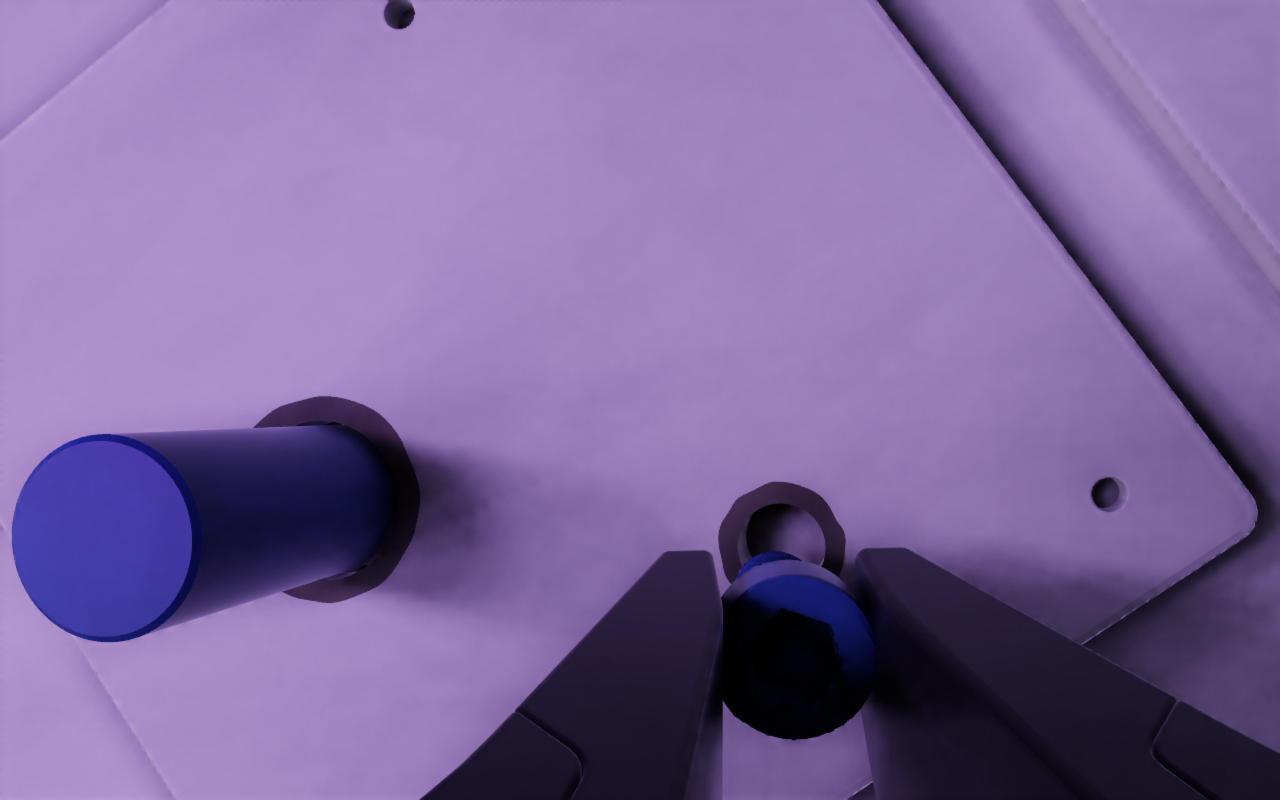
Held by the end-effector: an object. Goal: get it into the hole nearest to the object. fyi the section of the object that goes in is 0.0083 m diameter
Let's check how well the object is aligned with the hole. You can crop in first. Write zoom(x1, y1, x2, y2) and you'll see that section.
zoom(640, 470, 890, 720)
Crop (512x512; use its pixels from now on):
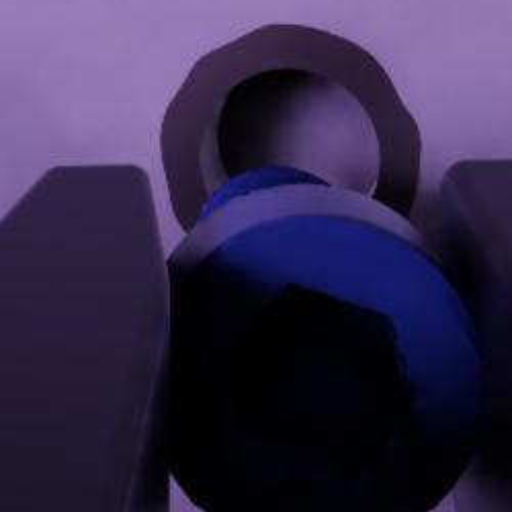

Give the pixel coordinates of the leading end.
[275, 249]

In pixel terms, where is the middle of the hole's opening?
[289, 158]

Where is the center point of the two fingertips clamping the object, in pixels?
[261, 288]

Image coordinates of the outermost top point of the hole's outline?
[289, 67]

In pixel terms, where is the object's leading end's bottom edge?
[275, 336]

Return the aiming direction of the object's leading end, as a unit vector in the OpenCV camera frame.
[0.05, -0.01, 1.00]

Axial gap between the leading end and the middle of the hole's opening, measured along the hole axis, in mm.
Can't tell exactly from nearly end-on: probably 1 to 15 mm. A look from the side would settle it.

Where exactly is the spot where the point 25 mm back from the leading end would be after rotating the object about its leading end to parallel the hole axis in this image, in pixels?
[228, 341]

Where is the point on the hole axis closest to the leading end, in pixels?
[283, 167]

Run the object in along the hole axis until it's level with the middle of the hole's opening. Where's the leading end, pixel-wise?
[281, 237]

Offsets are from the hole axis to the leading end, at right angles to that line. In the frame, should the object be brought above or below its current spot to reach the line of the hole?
Above

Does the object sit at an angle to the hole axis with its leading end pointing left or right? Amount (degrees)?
Left, 7°

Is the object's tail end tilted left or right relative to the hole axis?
Right

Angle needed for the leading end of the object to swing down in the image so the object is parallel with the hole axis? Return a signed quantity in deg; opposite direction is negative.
+1
